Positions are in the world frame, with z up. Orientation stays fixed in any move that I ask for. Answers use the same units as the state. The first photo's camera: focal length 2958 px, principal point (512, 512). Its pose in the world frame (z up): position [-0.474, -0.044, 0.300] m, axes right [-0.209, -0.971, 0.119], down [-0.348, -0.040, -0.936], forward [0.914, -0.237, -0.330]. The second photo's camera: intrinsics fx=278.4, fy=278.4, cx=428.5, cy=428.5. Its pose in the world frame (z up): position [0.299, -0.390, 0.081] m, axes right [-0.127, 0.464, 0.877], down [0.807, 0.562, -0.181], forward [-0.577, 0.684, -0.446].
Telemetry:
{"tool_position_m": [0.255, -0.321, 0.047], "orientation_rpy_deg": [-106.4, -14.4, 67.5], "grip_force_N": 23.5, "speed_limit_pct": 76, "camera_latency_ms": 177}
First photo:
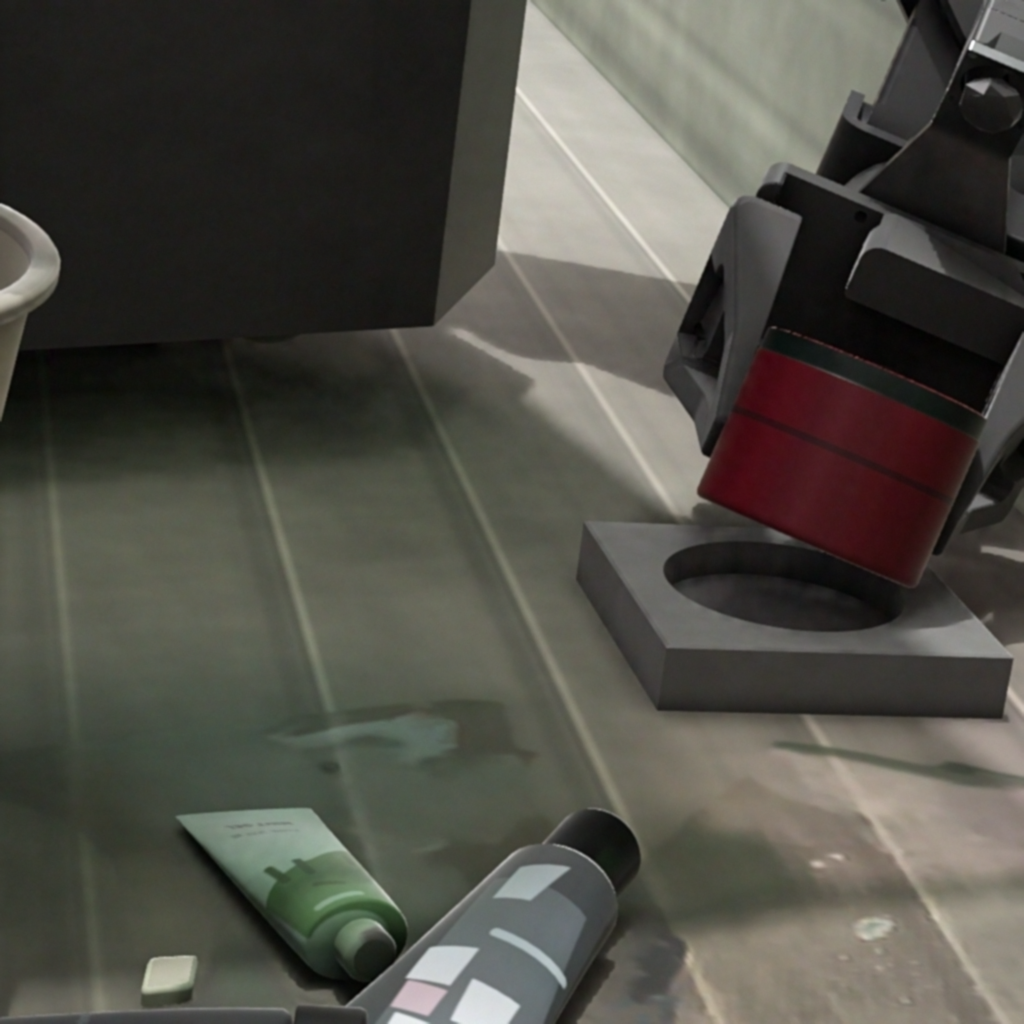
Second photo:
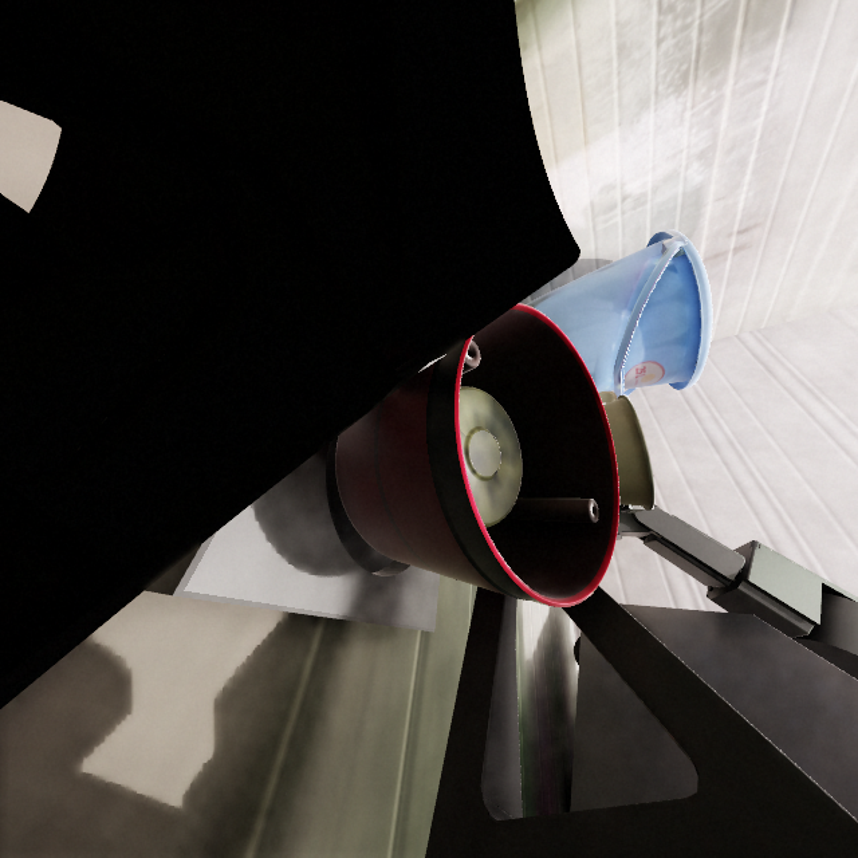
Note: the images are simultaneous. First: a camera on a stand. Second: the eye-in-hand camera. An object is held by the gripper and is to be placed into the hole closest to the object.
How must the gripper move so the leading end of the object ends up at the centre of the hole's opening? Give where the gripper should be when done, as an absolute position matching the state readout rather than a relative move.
[0.258, -0.318, 0.033]
